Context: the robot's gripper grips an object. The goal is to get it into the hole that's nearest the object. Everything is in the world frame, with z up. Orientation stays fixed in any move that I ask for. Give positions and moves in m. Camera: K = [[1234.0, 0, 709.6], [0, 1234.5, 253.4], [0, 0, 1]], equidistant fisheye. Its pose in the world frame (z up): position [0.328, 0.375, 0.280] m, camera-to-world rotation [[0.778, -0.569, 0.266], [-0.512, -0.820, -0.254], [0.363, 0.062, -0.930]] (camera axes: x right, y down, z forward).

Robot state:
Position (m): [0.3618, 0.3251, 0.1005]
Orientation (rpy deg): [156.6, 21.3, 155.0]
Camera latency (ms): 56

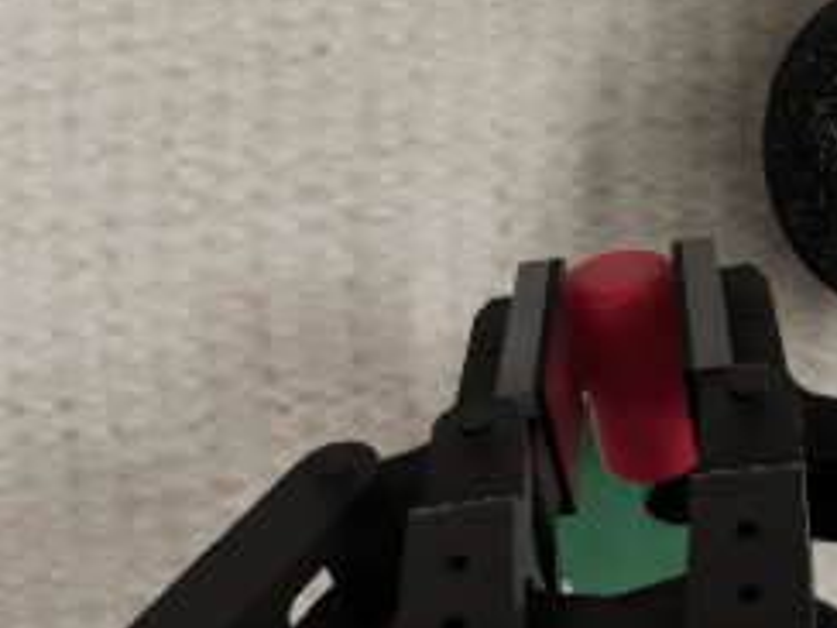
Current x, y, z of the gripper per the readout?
[0.3618, 0.3251, 0.1005]
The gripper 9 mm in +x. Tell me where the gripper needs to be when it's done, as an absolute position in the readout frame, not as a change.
[0.3708, 0.3251, 0.1005]
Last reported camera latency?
56 ms
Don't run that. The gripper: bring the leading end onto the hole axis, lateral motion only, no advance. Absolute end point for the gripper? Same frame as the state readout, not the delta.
[0.3655, 0.3240, 0.1015]
